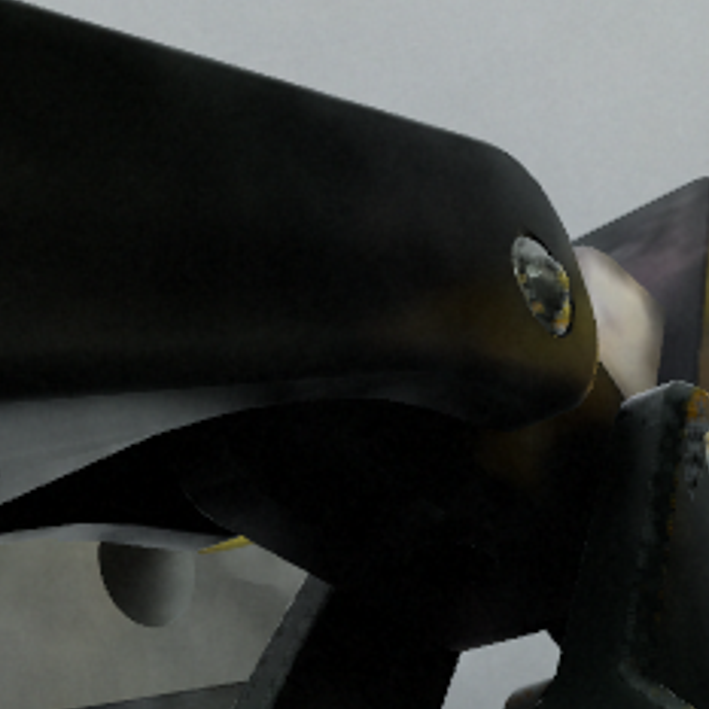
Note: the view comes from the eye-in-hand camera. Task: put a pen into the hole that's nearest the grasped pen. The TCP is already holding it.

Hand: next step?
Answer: Shift the pen 0.43 cm to the near side. Then push it straight in.
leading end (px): [200, 538]
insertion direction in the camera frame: [-0.84, 0.46, 0.30]
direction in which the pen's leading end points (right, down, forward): [-0.83, 0.46, 0.32]
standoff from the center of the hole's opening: 0.48 cm
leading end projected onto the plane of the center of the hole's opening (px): [171, 552]
